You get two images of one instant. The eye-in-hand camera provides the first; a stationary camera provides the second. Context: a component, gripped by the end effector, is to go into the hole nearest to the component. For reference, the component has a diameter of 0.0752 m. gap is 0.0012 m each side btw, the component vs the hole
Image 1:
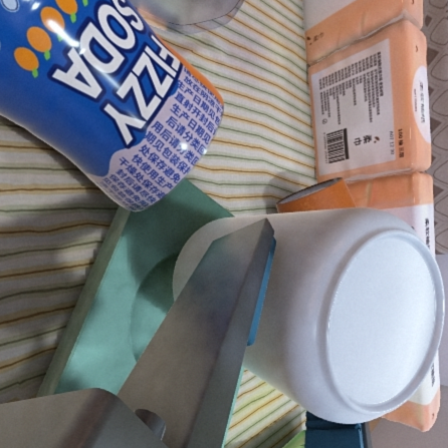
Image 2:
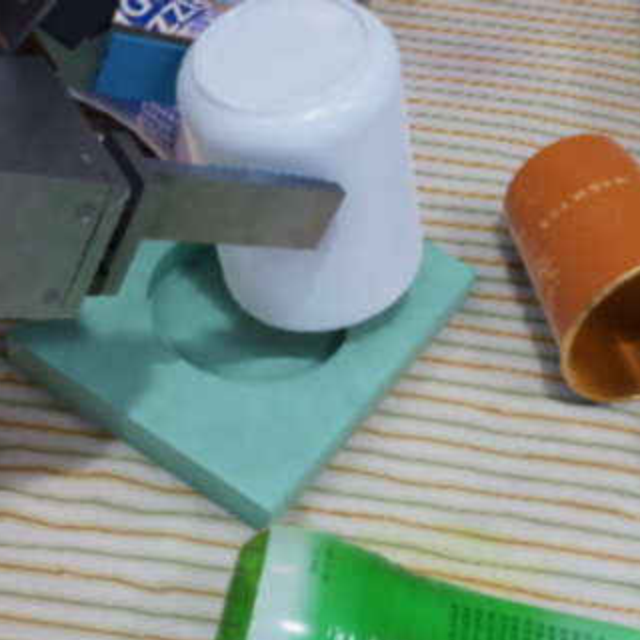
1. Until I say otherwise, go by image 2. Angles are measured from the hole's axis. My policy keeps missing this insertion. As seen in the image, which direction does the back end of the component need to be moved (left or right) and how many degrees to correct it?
Right, 15.8 degrees
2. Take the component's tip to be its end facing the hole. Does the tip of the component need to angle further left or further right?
Further left
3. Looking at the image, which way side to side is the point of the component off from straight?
Right
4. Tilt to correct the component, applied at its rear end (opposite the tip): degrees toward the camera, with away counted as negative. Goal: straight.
-2.8°
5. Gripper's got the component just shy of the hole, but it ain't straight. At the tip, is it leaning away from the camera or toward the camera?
Away
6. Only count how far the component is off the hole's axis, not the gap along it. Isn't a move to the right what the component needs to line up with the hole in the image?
No
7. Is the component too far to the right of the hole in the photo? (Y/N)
Y
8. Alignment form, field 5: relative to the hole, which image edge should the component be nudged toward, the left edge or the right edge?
Left edge
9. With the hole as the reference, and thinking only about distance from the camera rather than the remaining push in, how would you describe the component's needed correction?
Closer to the camera
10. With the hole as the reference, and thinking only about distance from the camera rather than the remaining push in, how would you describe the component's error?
Further from the camera than the target
